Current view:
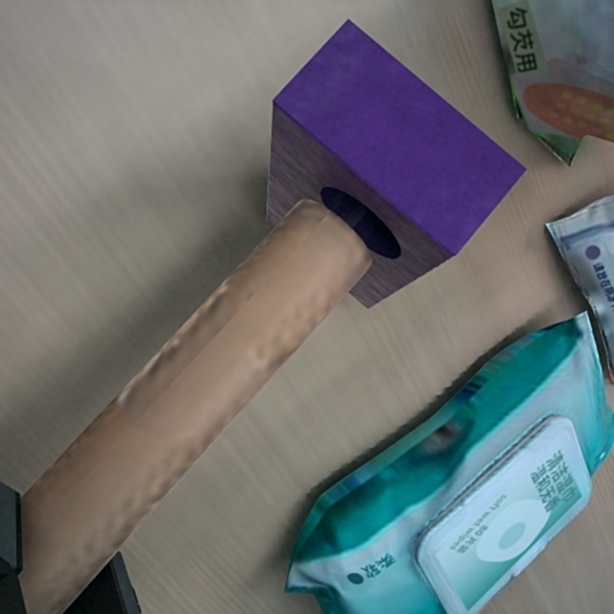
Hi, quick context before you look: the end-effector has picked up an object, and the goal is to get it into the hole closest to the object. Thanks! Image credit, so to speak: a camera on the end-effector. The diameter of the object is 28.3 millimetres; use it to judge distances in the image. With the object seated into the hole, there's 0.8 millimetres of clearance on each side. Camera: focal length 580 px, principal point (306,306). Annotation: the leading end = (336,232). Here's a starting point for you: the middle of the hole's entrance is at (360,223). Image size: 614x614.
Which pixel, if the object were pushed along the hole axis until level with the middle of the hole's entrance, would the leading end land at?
(348,218)
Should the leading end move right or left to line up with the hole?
right
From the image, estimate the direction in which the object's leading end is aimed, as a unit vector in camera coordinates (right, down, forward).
[0.66, -0.73, 0.15]
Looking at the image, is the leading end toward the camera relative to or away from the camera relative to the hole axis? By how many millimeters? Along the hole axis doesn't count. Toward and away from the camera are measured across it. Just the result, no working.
away, 3 mm
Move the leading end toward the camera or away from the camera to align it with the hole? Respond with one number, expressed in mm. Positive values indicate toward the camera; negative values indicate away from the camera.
3
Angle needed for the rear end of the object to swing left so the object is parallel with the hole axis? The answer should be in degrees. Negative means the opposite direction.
-1.4
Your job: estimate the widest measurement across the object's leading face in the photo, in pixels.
97 px
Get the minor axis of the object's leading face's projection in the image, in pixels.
27 px
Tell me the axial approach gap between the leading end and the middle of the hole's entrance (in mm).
6 mm
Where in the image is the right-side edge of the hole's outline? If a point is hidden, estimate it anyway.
(398,257)
